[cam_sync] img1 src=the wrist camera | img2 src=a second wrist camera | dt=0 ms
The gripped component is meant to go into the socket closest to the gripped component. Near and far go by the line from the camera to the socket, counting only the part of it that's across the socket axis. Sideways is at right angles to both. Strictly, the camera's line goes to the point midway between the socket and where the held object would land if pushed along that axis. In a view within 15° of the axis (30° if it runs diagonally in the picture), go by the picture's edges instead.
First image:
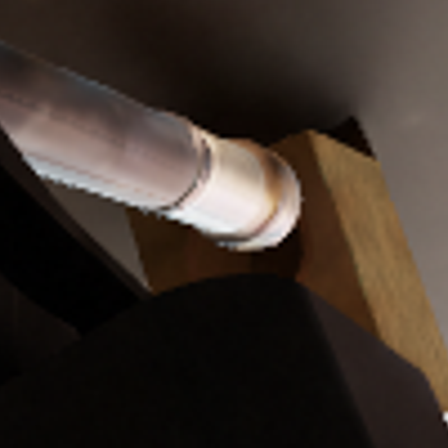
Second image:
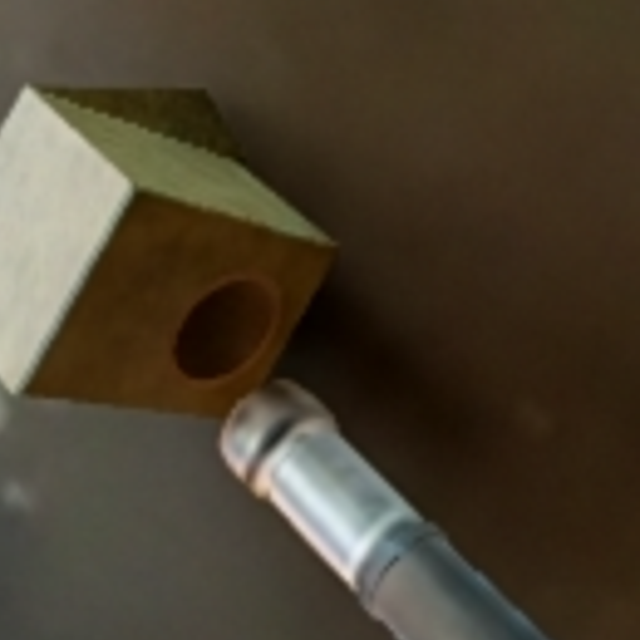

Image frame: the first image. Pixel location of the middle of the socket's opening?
[248, 251]

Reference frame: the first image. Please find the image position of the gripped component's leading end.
[257, 200]

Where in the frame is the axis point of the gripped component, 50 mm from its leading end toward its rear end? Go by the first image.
[83, 133]

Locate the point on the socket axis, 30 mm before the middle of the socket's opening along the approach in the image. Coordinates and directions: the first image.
[153, 222]

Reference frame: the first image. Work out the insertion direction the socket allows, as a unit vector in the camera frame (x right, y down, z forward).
[0.50, 0.25, 0.83]

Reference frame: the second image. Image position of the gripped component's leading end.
[257, 417]

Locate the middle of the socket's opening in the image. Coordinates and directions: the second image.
[225, 330]

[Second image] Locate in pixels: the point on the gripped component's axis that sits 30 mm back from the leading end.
[402, 567]

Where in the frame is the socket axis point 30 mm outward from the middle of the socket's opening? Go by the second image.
[361, 464]

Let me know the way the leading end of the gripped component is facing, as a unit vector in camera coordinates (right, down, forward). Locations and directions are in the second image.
[-0.64, -0.44, 0.63]

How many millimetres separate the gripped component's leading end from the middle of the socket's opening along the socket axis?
9.9 mm

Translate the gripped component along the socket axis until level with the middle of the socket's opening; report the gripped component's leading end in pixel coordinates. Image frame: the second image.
[217, 375]

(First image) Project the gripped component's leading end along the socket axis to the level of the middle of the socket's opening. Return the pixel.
[285, 210]

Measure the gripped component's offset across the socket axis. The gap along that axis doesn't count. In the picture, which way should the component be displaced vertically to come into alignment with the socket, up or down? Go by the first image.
Down

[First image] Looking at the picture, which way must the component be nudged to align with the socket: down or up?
Down

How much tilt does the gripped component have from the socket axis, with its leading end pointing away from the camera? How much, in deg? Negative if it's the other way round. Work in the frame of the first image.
0

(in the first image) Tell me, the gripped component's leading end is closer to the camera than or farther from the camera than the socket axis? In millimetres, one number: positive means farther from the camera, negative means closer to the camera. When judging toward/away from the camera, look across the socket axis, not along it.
-3.4

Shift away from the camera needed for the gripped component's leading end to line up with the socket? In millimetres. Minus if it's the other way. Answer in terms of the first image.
+3.4
